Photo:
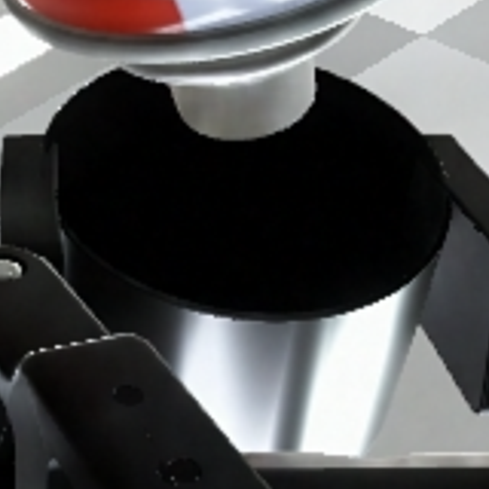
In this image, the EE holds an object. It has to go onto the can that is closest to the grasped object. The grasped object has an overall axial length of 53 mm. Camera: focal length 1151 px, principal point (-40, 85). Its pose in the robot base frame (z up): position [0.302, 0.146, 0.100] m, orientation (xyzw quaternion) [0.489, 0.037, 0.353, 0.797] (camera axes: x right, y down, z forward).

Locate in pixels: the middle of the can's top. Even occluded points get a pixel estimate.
(247, 101)

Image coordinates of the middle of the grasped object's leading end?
(239, 165)

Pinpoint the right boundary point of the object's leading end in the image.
(445, 169)

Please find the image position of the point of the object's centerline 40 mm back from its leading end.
(209, 363)

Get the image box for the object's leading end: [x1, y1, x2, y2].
[38, 49, 451, 318]

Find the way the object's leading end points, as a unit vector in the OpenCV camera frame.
[-0.03, -0.80, -0.60]

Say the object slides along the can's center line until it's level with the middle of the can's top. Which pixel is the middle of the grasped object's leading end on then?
(224, 95)

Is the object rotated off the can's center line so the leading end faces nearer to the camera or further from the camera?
Nearer

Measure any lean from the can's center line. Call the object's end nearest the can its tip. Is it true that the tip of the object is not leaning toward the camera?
No

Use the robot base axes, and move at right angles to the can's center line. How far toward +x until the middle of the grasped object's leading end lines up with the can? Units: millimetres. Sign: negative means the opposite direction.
0

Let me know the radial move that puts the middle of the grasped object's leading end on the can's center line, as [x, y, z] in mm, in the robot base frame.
[0.3, 3.4, 0.0]

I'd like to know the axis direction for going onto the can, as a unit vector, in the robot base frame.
[0.00, 0.00, -1.00]

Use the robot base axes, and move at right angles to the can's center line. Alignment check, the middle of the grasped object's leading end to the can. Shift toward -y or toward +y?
+y

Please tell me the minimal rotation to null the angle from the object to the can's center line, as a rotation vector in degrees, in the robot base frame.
[-13, 9, 0]

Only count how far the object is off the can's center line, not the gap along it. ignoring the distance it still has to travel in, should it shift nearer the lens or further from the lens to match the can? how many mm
nearer the lens, 2 mm

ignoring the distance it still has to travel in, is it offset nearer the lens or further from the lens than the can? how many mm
further from the lens, 2 mm

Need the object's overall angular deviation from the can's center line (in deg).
15°
